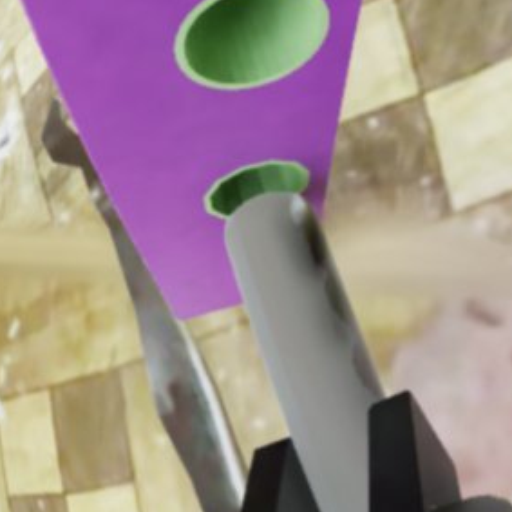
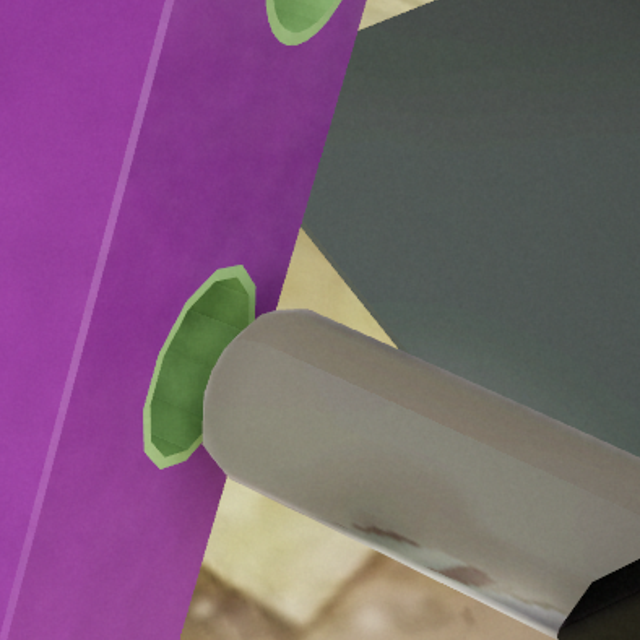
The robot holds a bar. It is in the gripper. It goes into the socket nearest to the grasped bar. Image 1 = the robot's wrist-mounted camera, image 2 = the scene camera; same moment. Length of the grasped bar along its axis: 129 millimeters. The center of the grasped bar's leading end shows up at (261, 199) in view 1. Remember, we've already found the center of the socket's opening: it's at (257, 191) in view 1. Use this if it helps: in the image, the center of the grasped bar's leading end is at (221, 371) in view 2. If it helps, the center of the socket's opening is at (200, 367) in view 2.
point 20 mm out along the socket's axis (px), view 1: (284, 278)
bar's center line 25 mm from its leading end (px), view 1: (299, 313)
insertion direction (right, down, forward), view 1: [-0.35, -0.87, 0.35]
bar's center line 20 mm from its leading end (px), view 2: (384, 449)
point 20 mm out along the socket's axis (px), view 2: (364, 434)
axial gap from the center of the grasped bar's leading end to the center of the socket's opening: 2.3 mm
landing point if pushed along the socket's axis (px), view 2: (203, 363)
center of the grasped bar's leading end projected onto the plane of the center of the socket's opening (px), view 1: (258, 190)
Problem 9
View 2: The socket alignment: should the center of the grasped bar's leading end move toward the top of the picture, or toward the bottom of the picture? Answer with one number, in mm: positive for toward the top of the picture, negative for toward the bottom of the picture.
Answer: -0.5
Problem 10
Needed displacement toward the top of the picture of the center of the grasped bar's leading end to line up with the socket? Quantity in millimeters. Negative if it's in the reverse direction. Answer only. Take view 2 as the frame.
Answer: -0.5
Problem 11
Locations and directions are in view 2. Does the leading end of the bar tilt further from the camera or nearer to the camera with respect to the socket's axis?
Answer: nearer
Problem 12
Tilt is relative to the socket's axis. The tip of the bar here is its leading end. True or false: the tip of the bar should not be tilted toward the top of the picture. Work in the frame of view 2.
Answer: True
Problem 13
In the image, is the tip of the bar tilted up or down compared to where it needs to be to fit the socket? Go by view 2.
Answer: up
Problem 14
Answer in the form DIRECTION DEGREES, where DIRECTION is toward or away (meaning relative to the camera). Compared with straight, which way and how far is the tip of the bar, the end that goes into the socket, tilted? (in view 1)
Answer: toward 4.1
